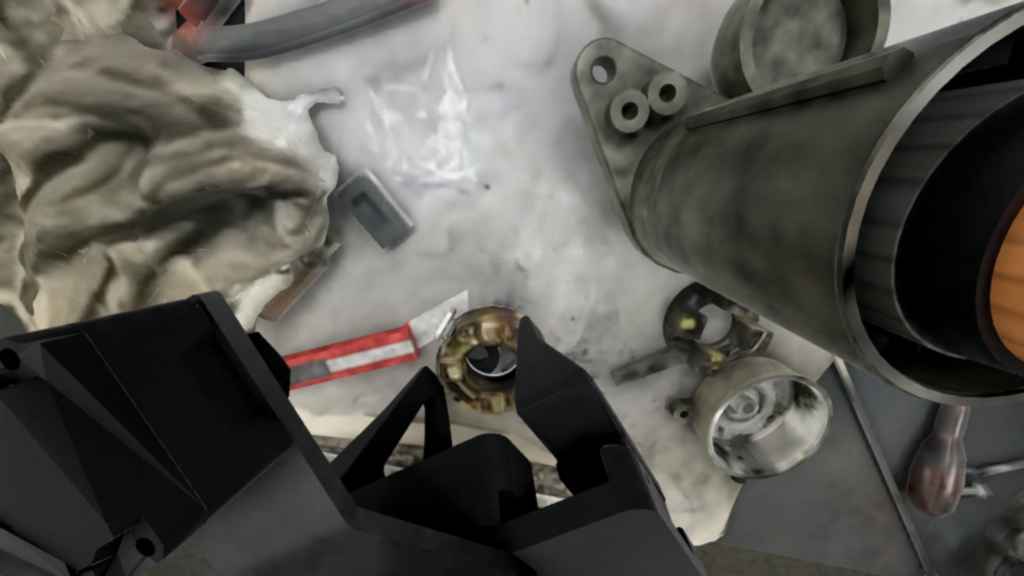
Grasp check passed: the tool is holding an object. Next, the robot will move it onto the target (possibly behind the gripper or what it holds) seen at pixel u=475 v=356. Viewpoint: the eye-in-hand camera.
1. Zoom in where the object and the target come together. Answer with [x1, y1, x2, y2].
[430, 280, 610, 460]
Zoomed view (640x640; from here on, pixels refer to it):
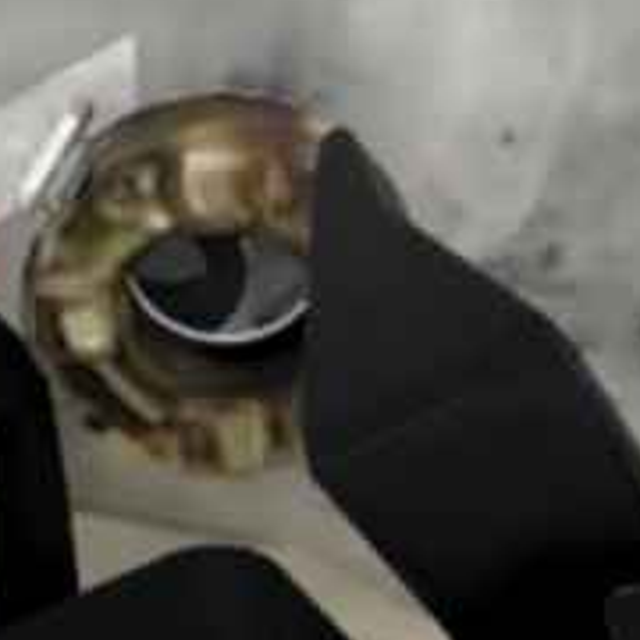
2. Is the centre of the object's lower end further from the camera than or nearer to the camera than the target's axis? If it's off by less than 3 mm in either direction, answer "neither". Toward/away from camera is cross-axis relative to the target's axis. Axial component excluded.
nearer
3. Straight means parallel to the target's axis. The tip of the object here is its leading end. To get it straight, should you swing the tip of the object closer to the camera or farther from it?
farther
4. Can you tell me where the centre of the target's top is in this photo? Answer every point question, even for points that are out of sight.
(160, 271)
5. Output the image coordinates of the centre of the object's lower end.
(225, 254)
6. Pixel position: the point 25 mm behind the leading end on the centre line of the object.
(220, 362)
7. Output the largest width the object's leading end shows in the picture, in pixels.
362 px
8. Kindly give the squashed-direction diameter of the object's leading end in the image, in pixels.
308 px
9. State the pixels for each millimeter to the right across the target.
6.7
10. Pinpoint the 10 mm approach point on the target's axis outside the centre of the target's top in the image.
(155, 303)
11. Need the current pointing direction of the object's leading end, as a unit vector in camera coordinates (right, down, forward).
[-0.02, -0.39, 0.92]
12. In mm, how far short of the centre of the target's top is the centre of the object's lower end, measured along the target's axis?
6.4 mm
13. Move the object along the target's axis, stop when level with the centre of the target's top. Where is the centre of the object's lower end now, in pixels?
(225, 235)
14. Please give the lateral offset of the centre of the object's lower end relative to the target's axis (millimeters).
11.5 mm
